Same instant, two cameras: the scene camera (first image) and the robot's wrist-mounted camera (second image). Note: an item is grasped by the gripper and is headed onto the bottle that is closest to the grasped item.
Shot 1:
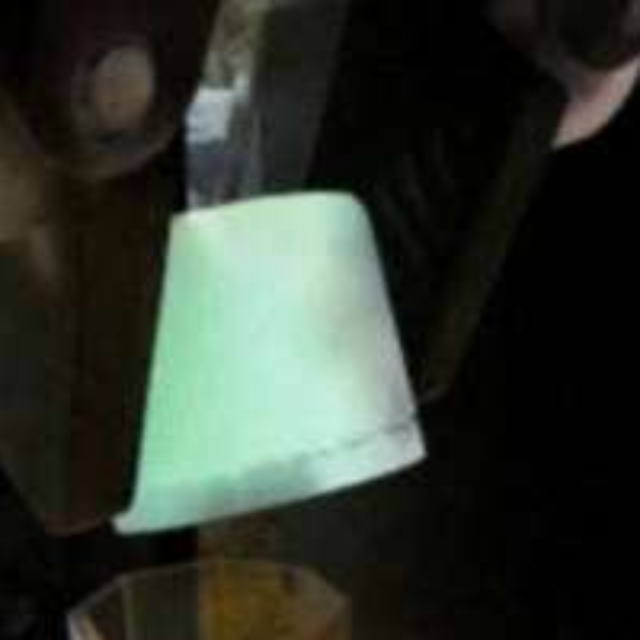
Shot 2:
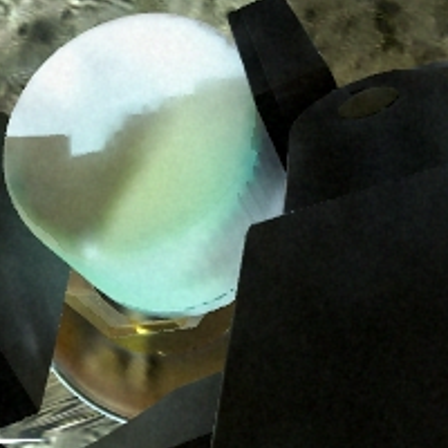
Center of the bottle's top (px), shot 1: (208, 606)
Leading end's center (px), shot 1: (272, 490)
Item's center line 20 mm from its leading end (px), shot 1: (220, 283)
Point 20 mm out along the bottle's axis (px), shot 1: (191, 398)
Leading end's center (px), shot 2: (184, 200)
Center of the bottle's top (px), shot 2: (135, 243)
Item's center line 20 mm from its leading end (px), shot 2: (142, 139)
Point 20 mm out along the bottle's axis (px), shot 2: (110, 229)
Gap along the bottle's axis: 0.92 cm
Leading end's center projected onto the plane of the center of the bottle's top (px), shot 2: (190, 209)
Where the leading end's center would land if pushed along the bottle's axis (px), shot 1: (277, 578)
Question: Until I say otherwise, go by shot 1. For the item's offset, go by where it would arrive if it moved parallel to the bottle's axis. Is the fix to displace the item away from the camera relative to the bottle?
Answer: No
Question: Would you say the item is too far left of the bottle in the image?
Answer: No
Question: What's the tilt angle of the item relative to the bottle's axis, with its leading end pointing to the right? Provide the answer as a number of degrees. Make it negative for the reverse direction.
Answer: 10
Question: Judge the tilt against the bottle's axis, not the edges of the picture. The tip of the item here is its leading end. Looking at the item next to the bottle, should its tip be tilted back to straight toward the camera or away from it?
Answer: Its tip should be tilted back away from the camera.
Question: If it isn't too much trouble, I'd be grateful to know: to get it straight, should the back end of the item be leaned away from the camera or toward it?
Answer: Toward
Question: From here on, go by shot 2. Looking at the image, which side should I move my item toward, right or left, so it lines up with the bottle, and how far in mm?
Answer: Left, 7.9 mm
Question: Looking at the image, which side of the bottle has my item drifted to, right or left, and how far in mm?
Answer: Right, 7.9 mm
